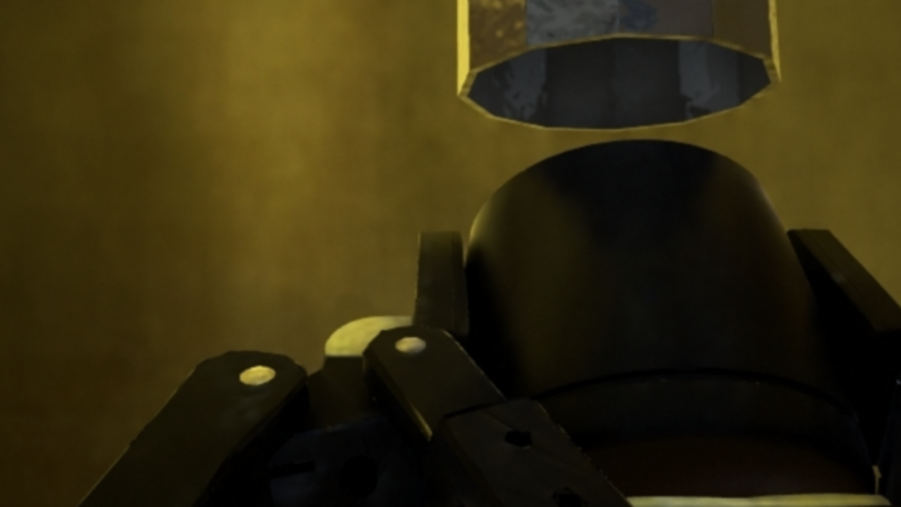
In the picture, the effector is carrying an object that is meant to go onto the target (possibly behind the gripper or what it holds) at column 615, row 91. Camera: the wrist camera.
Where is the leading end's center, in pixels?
(618, 237)

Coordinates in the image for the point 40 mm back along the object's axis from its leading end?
(651, 457)

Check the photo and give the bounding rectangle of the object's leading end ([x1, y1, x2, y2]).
[468, 136, 771, 317]

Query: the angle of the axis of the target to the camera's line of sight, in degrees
72°

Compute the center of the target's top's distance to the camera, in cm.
16.1 cm

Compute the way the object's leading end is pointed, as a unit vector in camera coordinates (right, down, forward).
[-0.02, -0.79, 0.62]

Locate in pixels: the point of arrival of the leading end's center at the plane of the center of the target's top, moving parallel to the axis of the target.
(614, 119)

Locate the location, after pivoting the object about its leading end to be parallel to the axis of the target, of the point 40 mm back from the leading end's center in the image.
(626, 480)

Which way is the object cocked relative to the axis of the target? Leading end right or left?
left

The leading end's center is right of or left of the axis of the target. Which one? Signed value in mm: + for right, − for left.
-0.3

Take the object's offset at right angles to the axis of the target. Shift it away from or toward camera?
Toward

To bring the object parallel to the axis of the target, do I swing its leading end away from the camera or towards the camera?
towards
